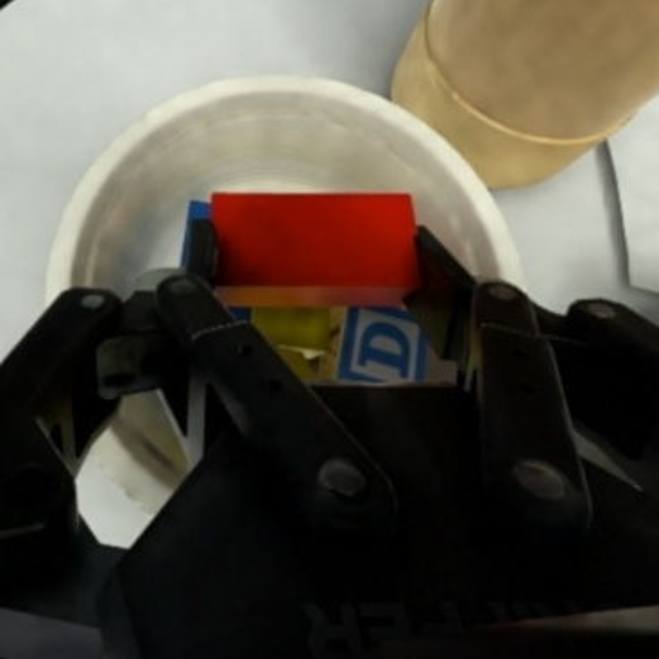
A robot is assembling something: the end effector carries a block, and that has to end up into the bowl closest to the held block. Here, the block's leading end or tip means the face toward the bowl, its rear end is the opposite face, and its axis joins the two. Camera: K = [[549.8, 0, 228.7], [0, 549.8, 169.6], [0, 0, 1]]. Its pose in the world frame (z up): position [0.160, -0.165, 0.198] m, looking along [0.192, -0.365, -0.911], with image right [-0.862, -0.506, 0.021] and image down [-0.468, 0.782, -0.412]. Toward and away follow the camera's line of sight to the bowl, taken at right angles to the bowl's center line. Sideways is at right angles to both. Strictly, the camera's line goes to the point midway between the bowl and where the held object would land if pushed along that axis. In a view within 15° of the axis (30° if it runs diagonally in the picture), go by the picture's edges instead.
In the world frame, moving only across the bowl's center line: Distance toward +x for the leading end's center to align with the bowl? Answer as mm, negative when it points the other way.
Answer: 2
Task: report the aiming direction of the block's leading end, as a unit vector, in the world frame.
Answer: [0.00, 0.04, -1.00]
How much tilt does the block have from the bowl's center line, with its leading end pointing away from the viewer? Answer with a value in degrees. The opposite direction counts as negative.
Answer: -2
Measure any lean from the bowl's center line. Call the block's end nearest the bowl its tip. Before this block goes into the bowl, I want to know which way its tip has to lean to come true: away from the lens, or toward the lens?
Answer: Away from the lens
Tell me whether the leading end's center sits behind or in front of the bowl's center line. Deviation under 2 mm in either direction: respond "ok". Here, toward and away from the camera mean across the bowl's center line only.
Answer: behind
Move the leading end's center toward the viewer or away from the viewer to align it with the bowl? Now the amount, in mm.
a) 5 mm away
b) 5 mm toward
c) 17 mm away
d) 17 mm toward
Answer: b
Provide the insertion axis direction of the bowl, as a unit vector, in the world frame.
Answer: [0.00, 0.00, -1.00]
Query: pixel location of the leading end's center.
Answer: (301, 264)
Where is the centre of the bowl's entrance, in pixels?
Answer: (287, 274)
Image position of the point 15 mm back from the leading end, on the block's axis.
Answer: (308, 249)
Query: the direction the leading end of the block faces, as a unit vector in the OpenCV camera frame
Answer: [-0.04, 0.44, 0.90]
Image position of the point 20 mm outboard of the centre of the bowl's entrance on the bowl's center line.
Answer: (295, 257)
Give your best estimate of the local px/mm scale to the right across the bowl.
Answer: 3.1
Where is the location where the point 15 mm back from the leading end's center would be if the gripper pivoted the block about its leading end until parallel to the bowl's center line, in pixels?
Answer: (308, 251)
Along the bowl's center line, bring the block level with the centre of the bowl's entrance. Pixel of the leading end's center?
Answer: (300, 264)
